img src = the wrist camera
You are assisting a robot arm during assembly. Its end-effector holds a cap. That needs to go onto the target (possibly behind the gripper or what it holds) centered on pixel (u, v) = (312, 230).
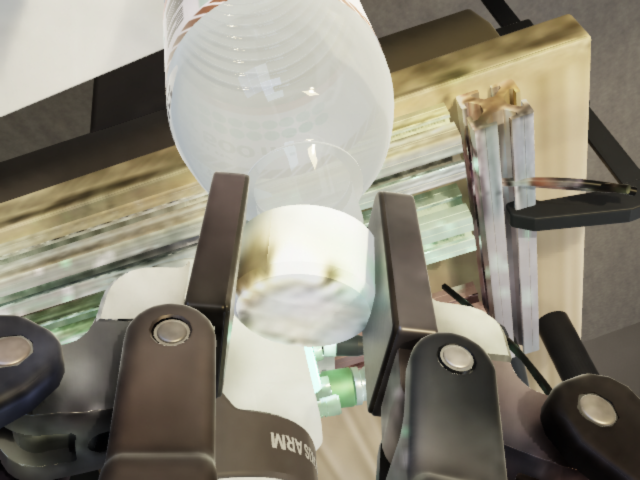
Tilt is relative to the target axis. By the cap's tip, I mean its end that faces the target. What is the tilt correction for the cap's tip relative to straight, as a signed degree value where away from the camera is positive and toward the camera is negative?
+3°
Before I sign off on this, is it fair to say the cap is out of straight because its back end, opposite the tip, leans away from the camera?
Yes
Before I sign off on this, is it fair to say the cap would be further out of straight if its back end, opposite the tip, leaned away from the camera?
Yes
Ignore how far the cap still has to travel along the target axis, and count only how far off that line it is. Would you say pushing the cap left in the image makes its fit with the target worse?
Yes
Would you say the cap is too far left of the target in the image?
Yes
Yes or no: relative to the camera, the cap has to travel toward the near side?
No
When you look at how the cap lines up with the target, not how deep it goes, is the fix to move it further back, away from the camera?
Yes
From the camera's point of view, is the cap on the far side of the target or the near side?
The near side
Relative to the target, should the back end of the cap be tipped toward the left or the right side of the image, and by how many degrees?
Toward the right side, 13 degrees
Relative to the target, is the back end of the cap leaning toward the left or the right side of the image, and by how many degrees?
Toward the left side, 13 degrees
